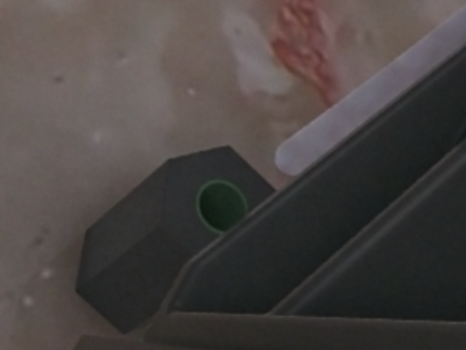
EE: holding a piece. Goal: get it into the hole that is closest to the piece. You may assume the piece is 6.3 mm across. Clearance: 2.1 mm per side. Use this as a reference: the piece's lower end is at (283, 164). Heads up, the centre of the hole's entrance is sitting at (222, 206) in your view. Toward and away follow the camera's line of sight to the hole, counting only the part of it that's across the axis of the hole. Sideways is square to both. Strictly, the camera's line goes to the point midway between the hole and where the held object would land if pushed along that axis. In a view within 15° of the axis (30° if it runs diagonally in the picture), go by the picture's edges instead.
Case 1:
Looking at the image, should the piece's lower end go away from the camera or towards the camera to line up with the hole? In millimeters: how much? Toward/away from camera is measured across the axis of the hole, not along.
Away, 5.3 mm
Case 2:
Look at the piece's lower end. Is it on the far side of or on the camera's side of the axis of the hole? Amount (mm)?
Camera's side, 5.3 mm
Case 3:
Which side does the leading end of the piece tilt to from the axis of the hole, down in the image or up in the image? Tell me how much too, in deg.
0°
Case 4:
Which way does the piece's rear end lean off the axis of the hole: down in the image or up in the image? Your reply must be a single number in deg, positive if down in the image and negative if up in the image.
0
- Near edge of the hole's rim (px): (204, 220)
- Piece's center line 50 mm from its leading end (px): (460, 35)
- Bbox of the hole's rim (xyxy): [199, 183, 245, 231]
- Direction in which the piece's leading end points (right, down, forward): [-0.59, 0.44, 0.68]
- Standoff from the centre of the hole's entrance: 30.7 mm
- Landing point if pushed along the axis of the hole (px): (205, 221)
